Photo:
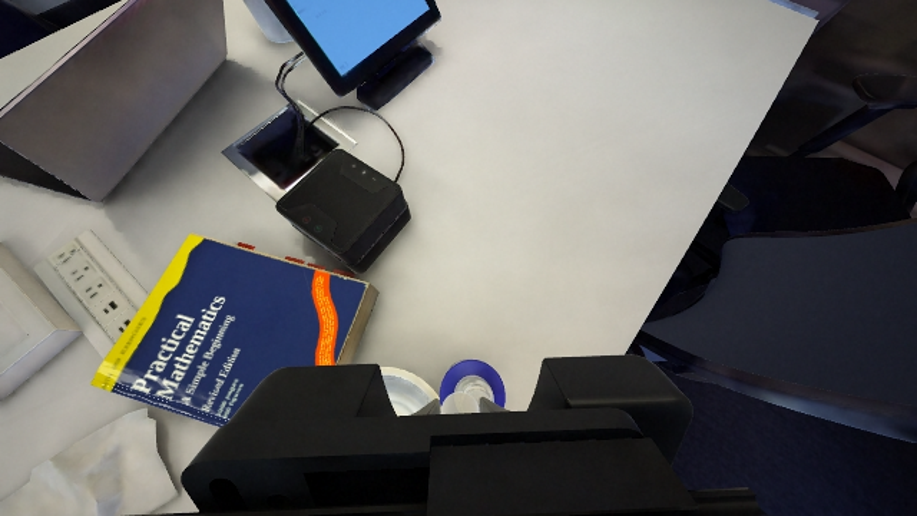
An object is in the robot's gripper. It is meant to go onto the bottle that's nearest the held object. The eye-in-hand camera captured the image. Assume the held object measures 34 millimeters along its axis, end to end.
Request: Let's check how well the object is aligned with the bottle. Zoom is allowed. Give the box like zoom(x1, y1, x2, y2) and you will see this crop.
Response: zoom(390, 350, 540, 500)
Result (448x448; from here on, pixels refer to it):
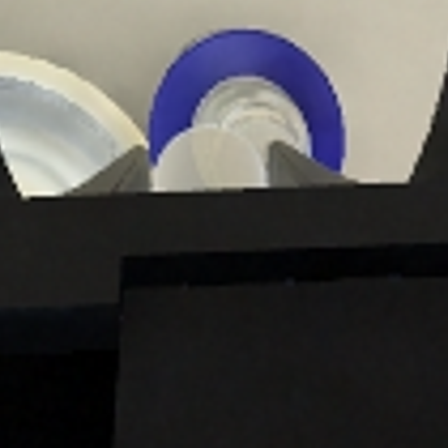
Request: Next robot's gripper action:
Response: Swing the object's back end 14 degrees toward the top of the picture, pivoting on its leading end. Shift the object 0.0104 m right and 0.0030 m toward the top of the picture. Then slide it straight on.
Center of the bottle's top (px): (261, 165)
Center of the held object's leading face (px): (209, 185)
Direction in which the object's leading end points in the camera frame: [-0.01, 0.12, 0.99]
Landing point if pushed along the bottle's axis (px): (209, 182)
